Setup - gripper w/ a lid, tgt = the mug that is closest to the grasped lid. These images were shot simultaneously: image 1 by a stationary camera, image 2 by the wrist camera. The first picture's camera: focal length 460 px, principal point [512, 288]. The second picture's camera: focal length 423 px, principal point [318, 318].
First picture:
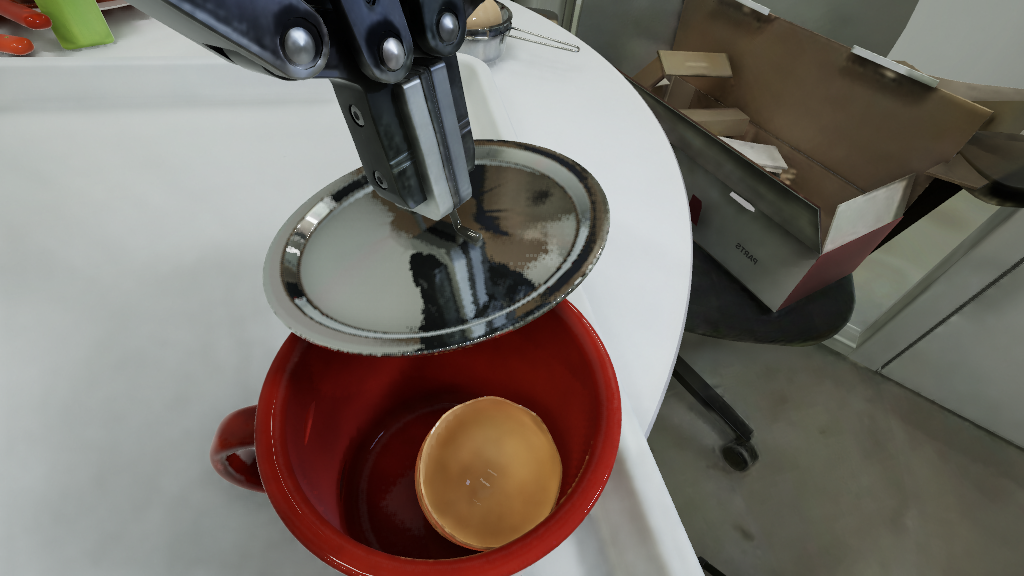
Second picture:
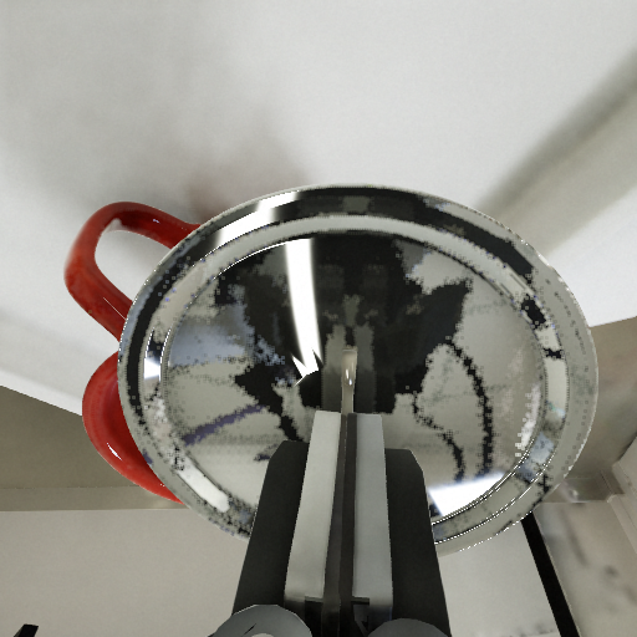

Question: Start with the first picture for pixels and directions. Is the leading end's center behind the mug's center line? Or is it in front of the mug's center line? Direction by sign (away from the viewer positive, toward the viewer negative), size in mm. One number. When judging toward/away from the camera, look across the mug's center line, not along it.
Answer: 44
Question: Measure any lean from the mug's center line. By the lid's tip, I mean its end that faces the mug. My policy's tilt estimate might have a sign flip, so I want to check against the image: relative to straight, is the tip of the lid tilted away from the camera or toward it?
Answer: The tip is tilted toward the camera.
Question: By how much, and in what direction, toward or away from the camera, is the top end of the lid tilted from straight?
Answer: 6.8° away from the camera
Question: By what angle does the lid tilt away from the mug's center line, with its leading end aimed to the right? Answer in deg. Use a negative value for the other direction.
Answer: 11.3
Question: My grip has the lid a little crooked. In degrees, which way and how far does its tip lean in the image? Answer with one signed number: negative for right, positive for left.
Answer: -11.3°
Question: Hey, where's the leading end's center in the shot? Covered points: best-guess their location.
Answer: [440, 231]
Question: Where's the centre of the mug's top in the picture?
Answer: [448, 380]
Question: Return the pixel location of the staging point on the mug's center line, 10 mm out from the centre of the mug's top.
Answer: [447, 360]
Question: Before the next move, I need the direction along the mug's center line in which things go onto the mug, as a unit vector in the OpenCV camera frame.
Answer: [-0.09, 0.66, 0.75]
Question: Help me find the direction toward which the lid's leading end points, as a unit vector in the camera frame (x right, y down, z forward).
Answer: [0.12, 0.72, 0.68]
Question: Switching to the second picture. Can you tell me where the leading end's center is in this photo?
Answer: [346, 411]
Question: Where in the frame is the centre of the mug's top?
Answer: [242, 445]
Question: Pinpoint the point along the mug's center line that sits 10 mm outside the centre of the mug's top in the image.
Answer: [237, 477]
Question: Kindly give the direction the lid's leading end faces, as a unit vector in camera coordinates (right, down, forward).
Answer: [0.08, -0.46, 0.89]
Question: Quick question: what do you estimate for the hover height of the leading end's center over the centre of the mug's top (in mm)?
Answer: 12 mm
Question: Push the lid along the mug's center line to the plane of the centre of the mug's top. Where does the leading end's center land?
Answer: [344, 371]
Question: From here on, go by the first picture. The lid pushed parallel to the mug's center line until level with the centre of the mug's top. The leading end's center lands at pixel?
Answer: [441, 259]
